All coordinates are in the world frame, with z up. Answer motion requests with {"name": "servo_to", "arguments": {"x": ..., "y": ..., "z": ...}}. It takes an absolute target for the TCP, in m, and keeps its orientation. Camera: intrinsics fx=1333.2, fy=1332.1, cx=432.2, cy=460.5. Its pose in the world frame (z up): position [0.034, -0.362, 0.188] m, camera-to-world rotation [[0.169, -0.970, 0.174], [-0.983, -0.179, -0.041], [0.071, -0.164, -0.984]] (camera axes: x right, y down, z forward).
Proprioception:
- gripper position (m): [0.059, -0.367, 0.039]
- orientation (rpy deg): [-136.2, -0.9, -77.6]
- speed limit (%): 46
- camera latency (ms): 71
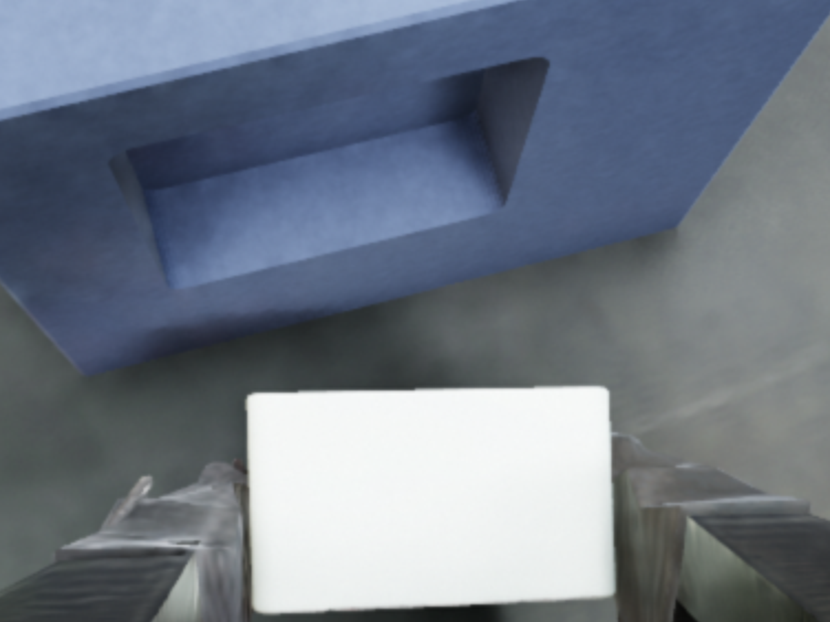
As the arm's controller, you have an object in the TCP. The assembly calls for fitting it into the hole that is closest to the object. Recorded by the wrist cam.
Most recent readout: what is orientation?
[-136.2, -0.9, -77.6]

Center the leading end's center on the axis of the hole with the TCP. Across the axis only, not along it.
{"name": "servo_to", "arguments": {"x": 0.058, "y": -0.365, "z": 0.049}}
